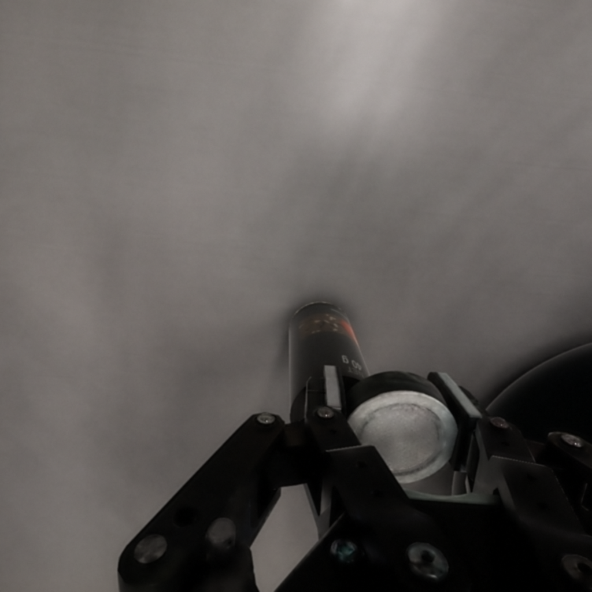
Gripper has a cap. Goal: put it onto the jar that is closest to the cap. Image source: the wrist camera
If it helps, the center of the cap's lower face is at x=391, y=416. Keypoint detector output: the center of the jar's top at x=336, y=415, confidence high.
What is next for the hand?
Swing the cap's tail end 2.9° right, pivoting on its leading end. Move the cap 21.3 mm left and 7.5 mm to the far side. Then push it straight on.
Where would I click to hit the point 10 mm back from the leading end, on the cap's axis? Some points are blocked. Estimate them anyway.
x=397, y=435
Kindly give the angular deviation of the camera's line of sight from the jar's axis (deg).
37.8°
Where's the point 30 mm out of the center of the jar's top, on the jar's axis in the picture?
x=346, y=468
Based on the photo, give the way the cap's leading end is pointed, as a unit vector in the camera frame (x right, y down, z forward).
[0.02, -0.37, 0.93]
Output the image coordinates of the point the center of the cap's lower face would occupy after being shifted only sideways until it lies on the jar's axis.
x=341, y=445
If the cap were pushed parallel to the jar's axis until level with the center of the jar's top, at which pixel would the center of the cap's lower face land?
x=379, y=388
